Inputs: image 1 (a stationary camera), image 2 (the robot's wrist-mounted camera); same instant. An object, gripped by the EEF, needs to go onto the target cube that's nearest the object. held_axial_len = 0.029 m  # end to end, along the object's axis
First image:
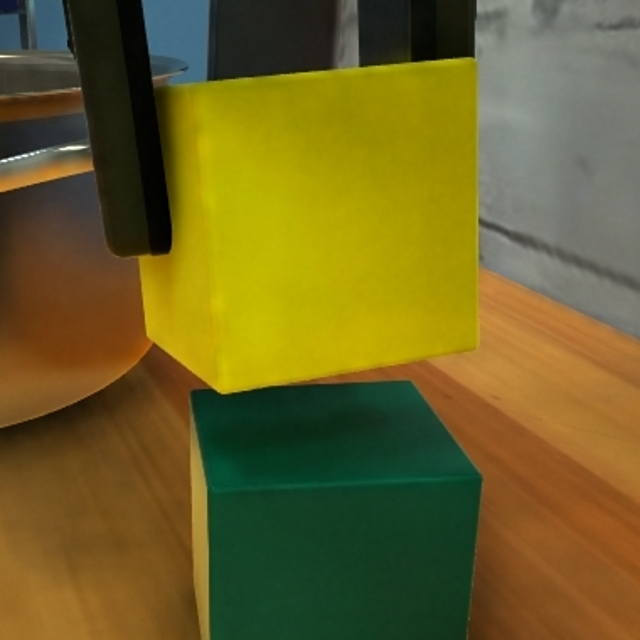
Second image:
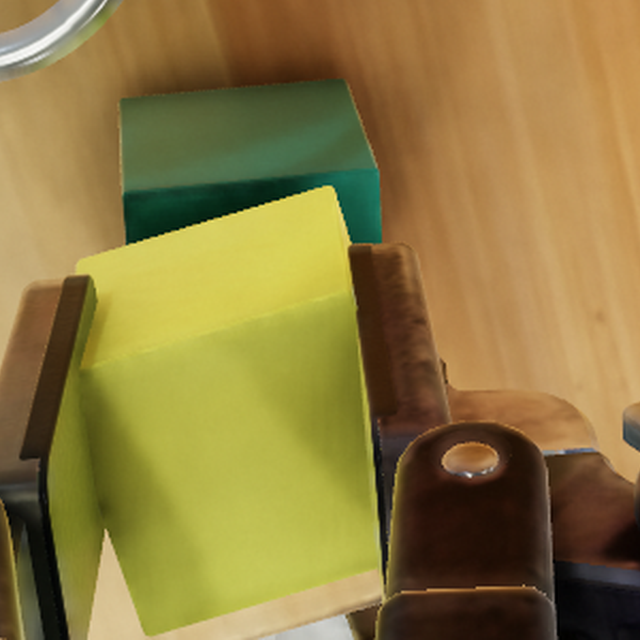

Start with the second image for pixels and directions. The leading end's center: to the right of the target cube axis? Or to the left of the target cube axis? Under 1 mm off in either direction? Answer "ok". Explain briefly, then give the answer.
Leading end at [242, 338], target cube at [259, 296]
Gap along the axis ≈ 10.0 mm
Pushed straight on, it lands at [235, 294]
Its miss has a component of 22.7 px to the left
Scale that way ≈ 8.72 px/mm
Offset = 22.7 / 8.72 = 2.6 mm
=> left
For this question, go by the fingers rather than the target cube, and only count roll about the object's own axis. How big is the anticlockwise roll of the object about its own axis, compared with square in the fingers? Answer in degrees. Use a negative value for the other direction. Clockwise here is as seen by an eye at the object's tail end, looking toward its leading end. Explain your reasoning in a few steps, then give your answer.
Across its leading end, its midline runs from [116, 375] to [368, 300]
Square in the fingers, that would run from [110, 352] to [373, 323]
So it's rolled about 11° anticlockwise
=> 11
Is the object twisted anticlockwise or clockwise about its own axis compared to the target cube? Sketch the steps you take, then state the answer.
Across its leading end, its midline runs from [116, 375] to [368, 300]
Matched to the target cube, that would run from [110, 348] to [373, 327]
So it's rolled about 13° anticlockwise
=> anticlockwise
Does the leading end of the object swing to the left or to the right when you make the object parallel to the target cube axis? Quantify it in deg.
3° left
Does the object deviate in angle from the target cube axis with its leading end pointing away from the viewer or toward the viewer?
away
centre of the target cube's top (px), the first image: [321, 426]
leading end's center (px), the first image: [300, 344]
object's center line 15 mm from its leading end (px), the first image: [292, 211]
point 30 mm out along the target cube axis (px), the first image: [329, 166]
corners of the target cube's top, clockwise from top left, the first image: [187, 387], [413, 377], [487, 475], [206, 489]
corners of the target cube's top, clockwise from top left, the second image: [120, 192], [381, 168], [390, 394], [140, 422]
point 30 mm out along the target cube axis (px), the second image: [285, 440]
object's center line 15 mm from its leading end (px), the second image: [244, 400]
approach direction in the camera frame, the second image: [-0.14, -0.31, 0.94]
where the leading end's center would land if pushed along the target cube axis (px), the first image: [298, 425]
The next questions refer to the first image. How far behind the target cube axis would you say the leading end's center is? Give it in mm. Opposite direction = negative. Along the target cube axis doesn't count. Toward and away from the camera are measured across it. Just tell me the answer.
0.1
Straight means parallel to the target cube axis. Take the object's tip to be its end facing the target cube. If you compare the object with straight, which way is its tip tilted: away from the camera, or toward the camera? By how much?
Toward the camera, 5 degrees
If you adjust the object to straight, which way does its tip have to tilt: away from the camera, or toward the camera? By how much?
Away from the camera, 5 degrees
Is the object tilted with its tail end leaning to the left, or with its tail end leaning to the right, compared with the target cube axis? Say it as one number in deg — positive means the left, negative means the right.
4
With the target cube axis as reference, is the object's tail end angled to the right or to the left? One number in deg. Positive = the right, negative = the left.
-4
